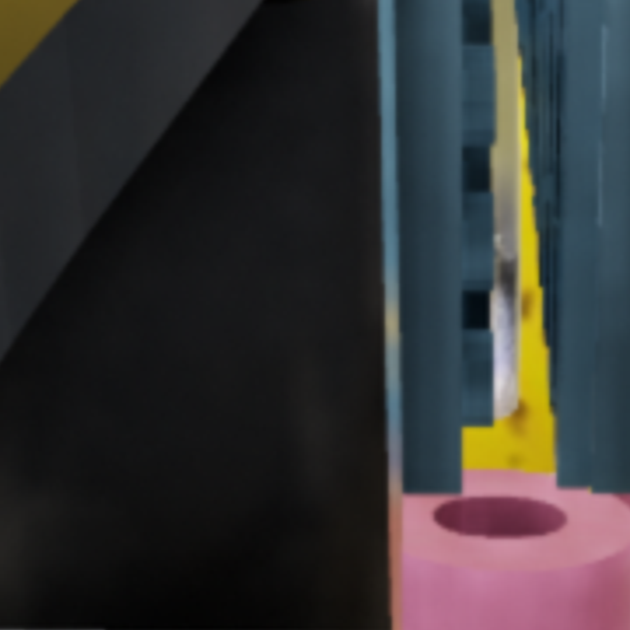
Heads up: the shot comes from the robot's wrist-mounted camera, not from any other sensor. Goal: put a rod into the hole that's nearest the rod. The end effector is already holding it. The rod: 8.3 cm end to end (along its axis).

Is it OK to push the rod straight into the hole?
Not yet. Tilt the rod's rear end 16 deg further from the camera, pivoting on its leading end. Move the rod 3.8 mm further from the camera. Then slide it straight in.
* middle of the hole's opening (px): (499, 516)
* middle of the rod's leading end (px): (492, 408)
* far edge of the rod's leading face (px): (492, 393)
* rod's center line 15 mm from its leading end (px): (496, 207)
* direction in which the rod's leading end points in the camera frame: [0.02, 0.91, 0.42]
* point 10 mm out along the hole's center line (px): (503, 375)
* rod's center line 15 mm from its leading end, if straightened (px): (498, 185)
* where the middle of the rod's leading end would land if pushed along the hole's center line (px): (489, 537)
